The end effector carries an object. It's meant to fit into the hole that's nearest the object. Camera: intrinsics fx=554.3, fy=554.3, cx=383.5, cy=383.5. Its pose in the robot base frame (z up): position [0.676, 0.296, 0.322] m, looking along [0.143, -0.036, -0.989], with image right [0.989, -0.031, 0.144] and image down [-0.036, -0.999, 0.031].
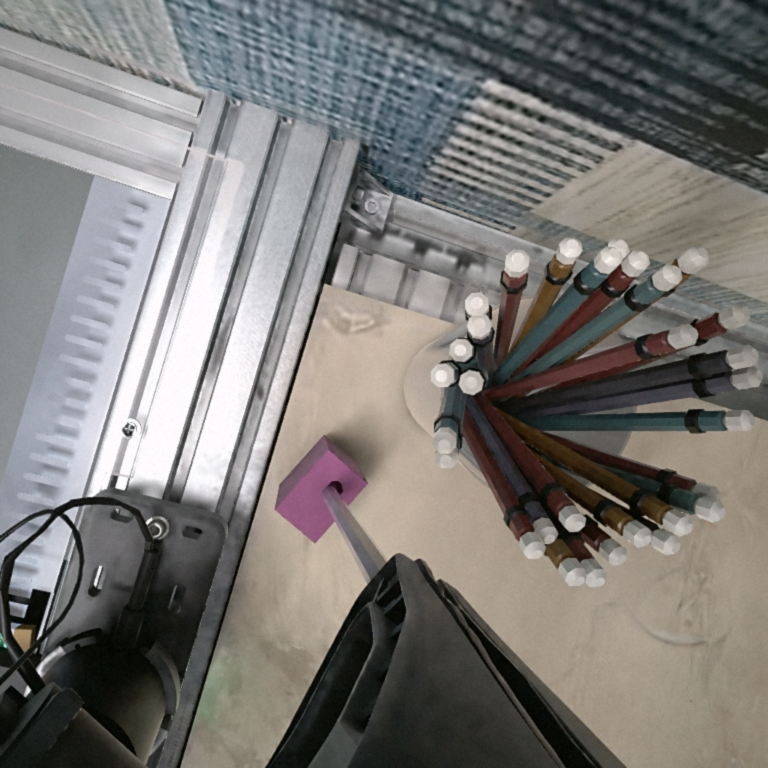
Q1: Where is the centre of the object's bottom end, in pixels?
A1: (328, 493)

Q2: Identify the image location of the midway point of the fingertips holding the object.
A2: (408, 599)

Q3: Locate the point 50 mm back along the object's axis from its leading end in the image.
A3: (340, 511)

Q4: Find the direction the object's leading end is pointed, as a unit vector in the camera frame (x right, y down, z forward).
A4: [-0.19, 0.05, 0.98]

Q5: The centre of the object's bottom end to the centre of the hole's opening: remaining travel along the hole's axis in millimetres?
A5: Can't tell exactly from nearly end-on: probably 0 to 27 mm. A side view would settle it.

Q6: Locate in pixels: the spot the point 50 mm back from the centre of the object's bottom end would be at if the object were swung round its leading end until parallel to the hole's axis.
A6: (334, 522)

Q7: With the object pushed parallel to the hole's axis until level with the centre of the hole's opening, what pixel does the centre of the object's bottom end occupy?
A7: (328, 491)

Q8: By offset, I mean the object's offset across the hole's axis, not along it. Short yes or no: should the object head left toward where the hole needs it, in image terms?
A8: No

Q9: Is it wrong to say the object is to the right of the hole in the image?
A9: Yes

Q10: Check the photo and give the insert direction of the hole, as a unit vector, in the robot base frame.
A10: [0.00, 0.00, -1.00]

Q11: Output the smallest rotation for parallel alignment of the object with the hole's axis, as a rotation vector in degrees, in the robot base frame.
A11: [5, -3, 0]

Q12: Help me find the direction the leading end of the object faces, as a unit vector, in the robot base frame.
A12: [-0.05, -0.08, -1.00]

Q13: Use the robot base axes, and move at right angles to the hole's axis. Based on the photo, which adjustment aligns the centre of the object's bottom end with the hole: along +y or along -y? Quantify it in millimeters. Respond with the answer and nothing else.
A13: +y, 1.1 mm

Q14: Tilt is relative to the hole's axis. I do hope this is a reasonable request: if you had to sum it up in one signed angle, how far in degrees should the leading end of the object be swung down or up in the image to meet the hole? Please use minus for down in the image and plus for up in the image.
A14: +4.8°

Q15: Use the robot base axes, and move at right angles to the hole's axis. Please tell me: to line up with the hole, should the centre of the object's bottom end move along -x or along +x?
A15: +x
